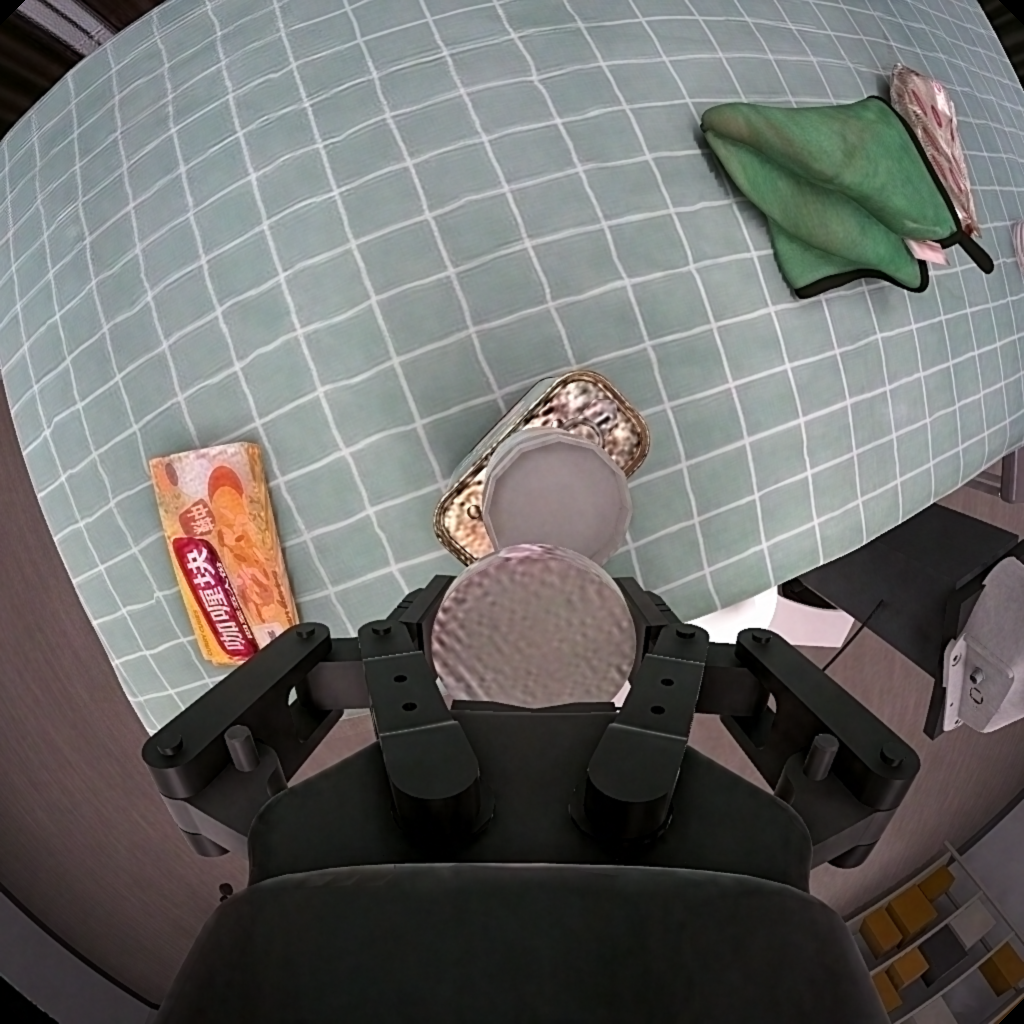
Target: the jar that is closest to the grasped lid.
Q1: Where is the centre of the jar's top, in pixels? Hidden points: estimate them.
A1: (559, 513)
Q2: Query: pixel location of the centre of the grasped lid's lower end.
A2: (533, 635)
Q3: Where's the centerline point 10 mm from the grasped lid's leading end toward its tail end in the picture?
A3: (533, 653)
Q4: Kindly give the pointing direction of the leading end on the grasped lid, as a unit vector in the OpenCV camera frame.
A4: [0.04, -0.25, 0.97]
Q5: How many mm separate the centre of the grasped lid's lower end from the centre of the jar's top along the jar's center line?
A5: 28.6 mm
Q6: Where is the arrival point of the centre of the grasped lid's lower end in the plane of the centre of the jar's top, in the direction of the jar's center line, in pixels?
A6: (524, 592)
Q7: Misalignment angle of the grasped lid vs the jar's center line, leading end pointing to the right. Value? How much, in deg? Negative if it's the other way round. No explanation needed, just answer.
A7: 6
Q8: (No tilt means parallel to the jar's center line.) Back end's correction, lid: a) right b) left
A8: a
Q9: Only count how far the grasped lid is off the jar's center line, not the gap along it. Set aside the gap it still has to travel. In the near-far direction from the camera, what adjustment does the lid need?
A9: Move it nearer the camera.
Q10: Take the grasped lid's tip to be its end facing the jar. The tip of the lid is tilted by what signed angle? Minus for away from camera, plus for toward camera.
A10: -3°
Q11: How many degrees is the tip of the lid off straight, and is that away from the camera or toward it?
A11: 3°, away from the camera
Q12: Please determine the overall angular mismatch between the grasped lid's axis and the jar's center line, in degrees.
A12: 6°
